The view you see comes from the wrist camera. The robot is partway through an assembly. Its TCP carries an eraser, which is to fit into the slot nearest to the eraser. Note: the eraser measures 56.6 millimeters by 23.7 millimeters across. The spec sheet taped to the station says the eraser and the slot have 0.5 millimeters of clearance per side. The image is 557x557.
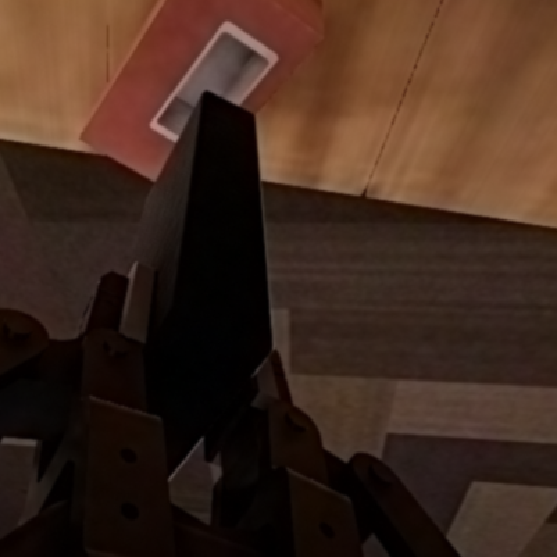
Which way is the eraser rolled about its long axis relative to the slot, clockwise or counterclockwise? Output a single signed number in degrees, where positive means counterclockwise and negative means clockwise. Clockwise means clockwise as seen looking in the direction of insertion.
+7
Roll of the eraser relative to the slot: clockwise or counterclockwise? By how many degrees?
7° counterclockwise
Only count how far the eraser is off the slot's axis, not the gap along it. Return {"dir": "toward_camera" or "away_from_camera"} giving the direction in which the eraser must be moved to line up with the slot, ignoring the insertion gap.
{"dir": "toward_camera"}
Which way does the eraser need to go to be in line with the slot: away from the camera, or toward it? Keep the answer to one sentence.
It needs to go toward the camera.
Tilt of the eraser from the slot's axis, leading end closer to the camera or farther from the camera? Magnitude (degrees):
13° farther
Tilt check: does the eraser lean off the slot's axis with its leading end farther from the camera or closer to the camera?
Farther
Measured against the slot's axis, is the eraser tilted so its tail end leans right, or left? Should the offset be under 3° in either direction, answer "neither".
neither
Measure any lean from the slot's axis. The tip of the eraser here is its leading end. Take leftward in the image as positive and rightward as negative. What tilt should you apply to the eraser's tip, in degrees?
-2°
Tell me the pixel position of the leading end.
[199, 158]
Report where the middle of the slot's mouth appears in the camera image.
[210, 93]
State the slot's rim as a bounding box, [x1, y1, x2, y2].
[155, 29, 271, 148]
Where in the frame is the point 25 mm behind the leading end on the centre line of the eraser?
[195, 185]
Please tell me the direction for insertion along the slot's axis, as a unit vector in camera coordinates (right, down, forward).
[0.14, -0.69, 0.71]
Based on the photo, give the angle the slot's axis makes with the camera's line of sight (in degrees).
32
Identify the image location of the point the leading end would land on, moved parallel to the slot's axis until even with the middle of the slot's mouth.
[208, 111]
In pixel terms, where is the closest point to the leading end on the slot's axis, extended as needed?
[200, 140]
